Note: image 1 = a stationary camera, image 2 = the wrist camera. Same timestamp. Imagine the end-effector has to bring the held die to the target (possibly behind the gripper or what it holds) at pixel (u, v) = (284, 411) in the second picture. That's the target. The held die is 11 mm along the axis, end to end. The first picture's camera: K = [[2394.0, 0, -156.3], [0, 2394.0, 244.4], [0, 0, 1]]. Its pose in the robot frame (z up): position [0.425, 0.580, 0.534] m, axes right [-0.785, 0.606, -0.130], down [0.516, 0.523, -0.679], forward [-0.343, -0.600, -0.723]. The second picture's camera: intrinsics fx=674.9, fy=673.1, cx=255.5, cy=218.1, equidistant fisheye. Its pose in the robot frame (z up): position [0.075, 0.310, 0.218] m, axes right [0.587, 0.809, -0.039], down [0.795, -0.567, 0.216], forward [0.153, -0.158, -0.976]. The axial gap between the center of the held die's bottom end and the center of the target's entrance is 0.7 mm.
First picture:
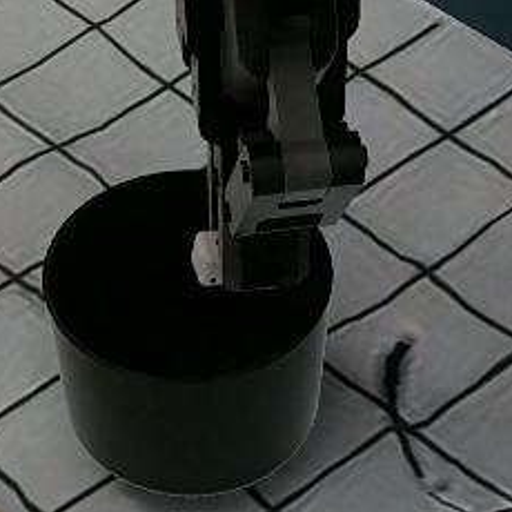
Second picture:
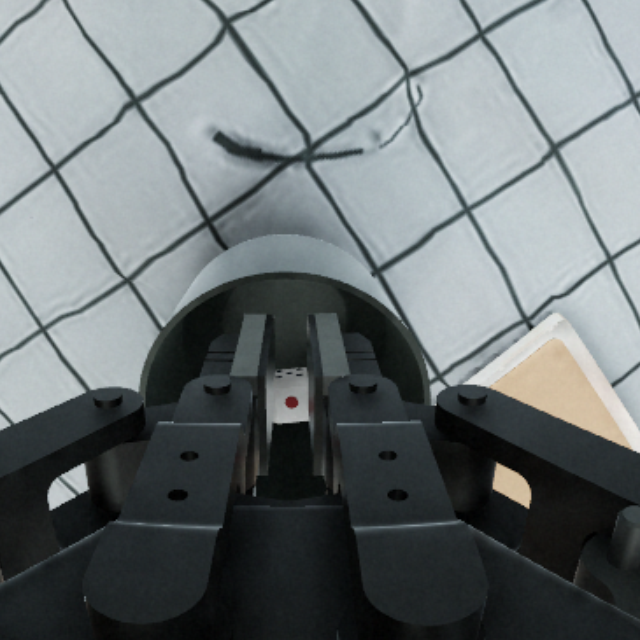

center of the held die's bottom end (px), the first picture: (214, 272)
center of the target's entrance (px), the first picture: (186, 272)
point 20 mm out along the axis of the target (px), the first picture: (184, 219)
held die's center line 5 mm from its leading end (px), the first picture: (217, 259)
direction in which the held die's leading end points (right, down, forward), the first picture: [-0.03, 0.70, 0.71]
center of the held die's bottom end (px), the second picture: (292, 388)
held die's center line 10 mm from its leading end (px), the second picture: (291, 400)
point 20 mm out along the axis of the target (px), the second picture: (284, 453)
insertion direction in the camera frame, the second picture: [0.04, -0.22, 0.98]
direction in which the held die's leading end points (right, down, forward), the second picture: [0.06, -0.05, 1.00]
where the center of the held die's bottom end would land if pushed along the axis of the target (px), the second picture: (292, 386)
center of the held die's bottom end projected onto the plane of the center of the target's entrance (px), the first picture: (215, 274)

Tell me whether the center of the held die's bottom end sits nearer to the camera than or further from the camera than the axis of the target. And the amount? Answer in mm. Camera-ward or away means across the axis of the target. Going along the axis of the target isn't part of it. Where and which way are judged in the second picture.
nearer, 7.2 mm

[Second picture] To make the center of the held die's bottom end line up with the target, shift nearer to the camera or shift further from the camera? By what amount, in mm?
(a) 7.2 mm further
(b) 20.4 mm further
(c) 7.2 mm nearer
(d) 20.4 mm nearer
a

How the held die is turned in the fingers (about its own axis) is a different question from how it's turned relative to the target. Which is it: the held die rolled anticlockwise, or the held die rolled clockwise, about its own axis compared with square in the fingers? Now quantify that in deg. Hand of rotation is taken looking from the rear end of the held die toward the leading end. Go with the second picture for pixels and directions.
anticlockwise, 6.1 degrees

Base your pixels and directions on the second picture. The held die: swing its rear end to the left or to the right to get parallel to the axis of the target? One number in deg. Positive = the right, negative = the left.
1.0

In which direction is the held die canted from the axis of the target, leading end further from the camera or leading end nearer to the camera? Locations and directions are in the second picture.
further

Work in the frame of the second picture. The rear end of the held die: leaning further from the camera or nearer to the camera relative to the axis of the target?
nearer
